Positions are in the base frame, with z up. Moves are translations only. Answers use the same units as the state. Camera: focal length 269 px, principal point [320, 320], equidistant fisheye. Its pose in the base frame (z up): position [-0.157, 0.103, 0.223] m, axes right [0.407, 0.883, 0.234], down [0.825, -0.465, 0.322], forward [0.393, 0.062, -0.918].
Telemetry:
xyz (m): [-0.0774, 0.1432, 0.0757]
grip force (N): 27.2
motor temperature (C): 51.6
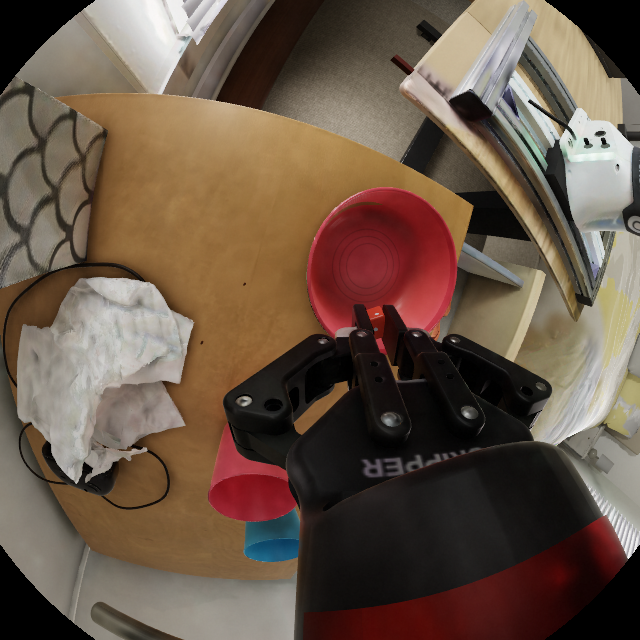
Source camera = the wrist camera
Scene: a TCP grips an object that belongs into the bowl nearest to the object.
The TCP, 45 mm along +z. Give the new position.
[-0.0774, 0.1432, 0.1207]
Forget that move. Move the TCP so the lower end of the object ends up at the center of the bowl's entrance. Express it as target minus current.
[-0.0158, 0.0288, -0.0111]
